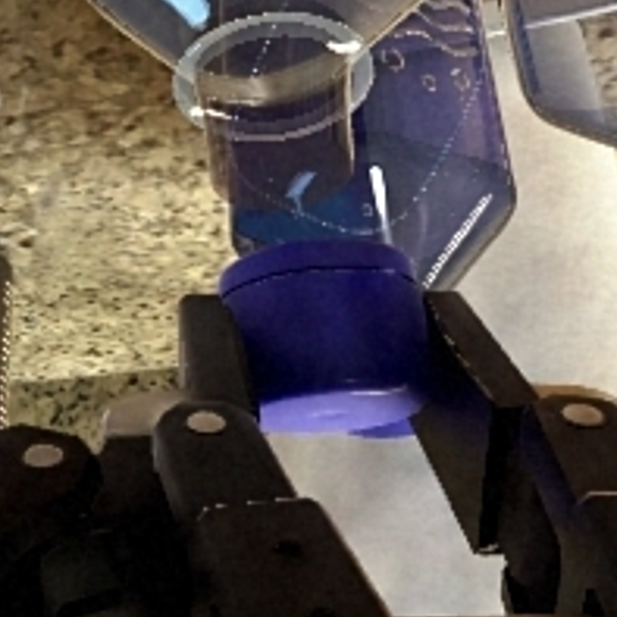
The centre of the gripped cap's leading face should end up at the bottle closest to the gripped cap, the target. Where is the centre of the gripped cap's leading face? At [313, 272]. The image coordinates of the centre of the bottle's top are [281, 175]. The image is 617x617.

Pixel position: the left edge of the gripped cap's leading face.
[216, 281]

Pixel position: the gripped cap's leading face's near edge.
[310, 236]

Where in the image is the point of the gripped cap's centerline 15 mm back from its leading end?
[323, 368]

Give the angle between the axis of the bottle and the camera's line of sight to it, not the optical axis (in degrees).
57

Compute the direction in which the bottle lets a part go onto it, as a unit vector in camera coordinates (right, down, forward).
[-0.01, -0.87, 0.48]

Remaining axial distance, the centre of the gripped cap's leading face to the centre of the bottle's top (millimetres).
18.1 mm

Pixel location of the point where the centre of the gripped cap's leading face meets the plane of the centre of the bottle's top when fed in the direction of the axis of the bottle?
[302, 172]

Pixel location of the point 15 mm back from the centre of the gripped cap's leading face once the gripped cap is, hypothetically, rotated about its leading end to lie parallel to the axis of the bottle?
[323, 364]

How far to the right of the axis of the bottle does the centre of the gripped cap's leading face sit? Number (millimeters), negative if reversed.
3.3

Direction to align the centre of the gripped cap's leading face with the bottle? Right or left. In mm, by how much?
3.3 mm left

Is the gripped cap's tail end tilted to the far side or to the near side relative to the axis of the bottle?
far side

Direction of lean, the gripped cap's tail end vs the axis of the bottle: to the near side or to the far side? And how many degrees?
8° to the far side
